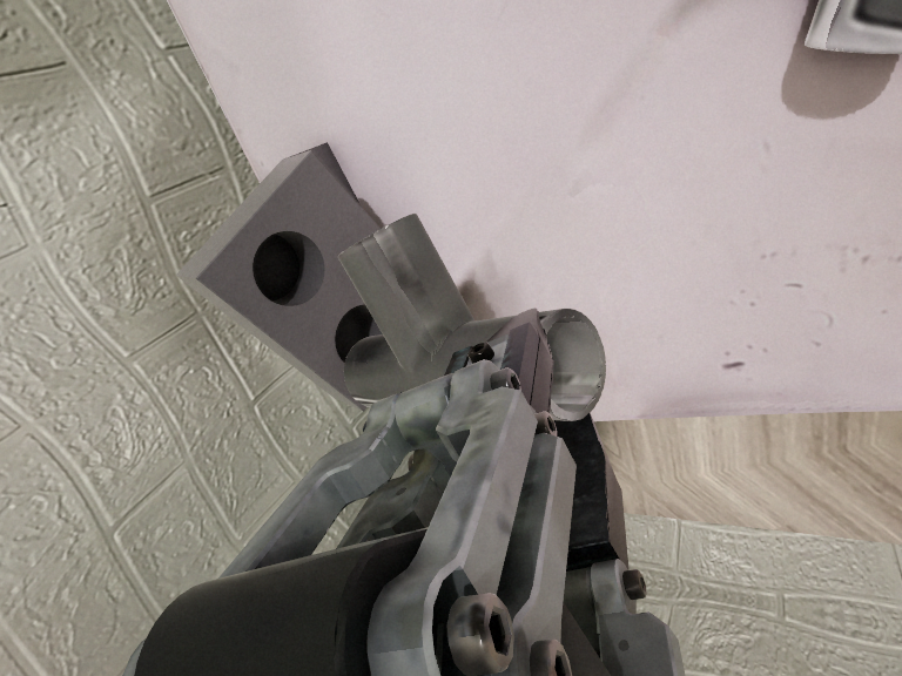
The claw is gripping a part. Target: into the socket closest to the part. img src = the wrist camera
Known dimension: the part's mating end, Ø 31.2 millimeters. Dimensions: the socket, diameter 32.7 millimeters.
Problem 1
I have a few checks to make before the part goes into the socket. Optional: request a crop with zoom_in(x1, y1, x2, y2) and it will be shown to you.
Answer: zoom_in(220, 200, 520, 500)
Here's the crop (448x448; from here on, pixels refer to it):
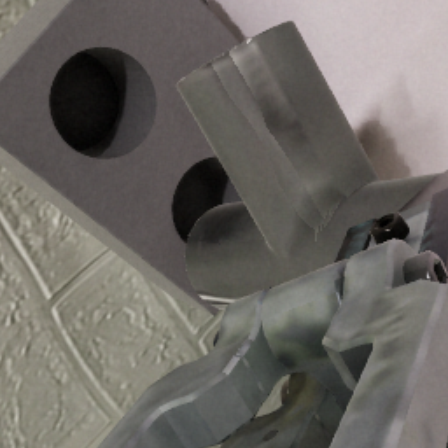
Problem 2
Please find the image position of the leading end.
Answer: [232, 256]
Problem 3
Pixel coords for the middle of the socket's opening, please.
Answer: [216, 205]
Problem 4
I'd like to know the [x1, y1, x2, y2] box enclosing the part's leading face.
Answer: [184, 203, 277, 310]
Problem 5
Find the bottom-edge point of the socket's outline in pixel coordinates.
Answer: [202, 253]
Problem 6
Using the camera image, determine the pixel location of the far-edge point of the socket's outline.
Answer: [255, 218]
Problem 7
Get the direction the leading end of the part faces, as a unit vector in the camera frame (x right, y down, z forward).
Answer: [-0.62, 0.07, 0.78]
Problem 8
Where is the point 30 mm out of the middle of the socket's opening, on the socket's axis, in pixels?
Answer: [267, 218]
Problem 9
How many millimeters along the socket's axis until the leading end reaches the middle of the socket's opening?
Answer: 32 mm
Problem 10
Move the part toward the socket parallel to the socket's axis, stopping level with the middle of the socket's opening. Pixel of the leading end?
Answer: [180, 238]
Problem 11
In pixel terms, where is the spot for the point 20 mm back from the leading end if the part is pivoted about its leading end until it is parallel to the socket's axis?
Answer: [271, 269]
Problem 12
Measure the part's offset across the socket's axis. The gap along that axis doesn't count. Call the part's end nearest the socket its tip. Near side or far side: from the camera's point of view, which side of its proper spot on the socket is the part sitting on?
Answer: Near side
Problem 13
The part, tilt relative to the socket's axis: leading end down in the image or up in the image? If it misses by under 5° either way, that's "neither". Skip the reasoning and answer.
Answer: down
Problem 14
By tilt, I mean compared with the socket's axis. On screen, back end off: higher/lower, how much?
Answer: Higher, 10.7°
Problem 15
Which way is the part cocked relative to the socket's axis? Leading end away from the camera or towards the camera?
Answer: away
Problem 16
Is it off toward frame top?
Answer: No
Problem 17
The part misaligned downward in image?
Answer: Yes
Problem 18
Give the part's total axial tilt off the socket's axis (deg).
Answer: 11.6
